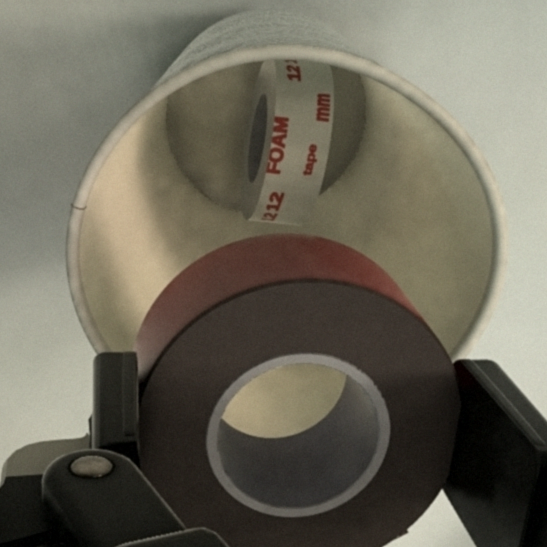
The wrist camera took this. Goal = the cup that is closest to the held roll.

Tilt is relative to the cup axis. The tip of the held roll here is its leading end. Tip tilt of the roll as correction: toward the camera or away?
As correction, the tip should be tilted 3° toward the camera.

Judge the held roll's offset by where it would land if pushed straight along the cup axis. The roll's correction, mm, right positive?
2.7 mm

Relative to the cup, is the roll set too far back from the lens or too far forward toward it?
Too far back from the lens, 8.1 mm.

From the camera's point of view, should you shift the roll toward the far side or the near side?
The near side

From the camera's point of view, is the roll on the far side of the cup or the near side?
The far side

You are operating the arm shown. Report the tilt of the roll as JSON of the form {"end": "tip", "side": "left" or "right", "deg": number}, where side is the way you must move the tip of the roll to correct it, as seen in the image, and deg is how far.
{"end": "tip", "side": "right", "deg": 6}

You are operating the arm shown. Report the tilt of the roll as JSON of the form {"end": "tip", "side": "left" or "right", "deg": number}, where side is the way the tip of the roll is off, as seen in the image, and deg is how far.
{"end": "tip", "side": "left", "deg": 6}
